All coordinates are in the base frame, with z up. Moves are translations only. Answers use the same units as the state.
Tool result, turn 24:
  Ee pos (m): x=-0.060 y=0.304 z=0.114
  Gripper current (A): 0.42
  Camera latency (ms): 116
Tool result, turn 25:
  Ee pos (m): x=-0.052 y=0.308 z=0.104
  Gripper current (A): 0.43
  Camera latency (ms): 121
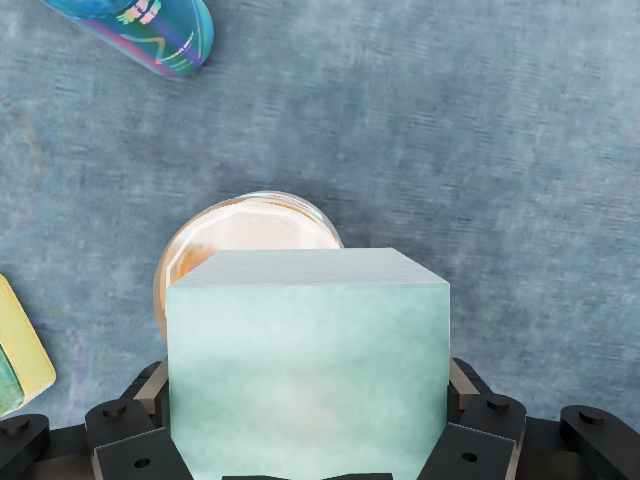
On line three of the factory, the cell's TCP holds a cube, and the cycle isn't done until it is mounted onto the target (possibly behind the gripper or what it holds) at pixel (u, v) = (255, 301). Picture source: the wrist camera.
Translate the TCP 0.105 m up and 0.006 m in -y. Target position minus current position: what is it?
x=0.000 y=-0.006 z=0.105

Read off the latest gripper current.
0.43 A
